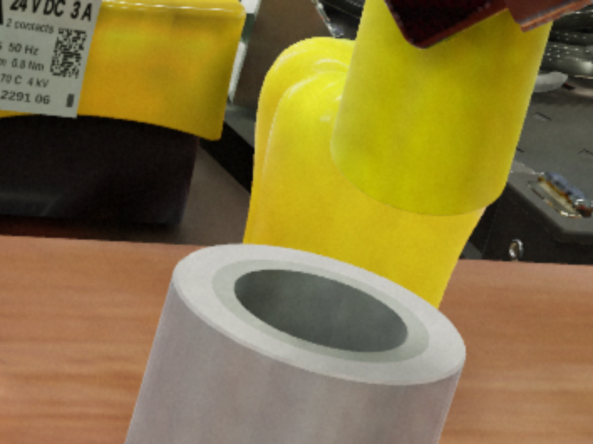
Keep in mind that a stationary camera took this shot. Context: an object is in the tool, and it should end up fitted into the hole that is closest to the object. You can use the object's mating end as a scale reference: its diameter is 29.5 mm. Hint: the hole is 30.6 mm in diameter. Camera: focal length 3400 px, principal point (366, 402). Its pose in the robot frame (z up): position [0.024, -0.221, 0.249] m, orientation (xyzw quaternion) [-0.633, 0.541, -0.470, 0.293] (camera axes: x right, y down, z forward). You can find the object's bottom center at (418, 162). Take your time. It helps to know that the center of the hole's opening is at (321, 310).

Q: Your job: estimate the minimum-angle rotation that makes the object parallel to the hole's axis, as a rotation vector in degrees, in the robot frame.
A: [4, 15, 0]
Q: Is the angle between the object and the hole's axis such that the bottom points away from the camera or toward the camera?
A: Away
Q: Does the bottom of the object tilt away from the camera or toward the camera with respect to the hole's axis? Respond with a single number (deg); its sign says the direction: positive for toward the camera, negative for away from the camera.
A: -15
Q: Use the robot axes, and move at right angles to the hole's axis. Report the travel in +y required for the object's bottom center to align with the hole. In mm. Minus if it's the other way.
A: 7
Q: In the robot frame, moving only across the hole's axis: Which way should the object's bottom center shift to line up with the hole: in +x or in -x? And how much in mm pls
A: 8 mm +x
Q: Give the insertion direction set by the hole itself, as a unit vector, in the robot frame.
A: [0.00, 0.00, -1.00]
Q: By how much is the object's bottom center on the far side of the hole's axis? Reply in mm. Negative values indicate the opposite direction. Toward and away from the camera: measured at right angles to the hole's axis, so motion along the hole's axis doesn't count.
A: -7
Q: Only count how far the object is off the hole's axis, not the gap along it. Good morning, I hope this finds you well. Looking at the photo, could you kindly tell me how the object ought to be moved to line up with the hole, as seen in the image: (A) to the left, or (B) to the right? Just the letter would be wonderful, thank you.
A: A
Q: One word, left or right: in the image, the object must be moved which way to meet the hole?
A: left
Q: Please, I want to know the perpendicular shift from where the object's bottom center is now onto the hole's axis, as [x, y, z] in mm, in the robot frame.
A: [8.3, 7.1, 0.0]
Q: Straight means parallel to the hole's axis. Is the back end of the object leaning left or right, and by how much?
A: Left, 2°
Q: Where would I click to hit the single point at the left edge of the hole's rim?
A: (234, 283)
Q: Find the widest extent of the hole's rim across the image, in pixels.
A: 180
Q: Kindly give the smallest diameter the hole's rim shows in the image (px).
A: 66
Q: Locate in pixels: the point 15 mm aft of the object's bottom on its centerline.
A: (438, 86)
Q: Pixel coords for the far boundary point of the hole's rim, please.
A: (331, 279)
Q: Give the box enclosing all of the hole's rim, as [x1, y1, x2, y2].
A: [233, 269, 408, 352]
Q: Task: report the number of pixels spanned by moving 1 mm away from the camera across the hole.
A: 2.2
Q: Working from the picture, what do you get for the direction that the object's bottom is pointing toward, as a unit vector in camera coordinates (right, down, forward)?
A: [-0.20, 0.76, 0.62]
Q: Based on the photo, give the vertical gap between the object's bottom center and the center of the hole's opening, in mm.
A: 33
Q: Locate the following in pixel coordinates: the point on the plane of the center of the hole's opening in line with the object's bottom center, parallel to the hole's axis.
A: (362, 339)
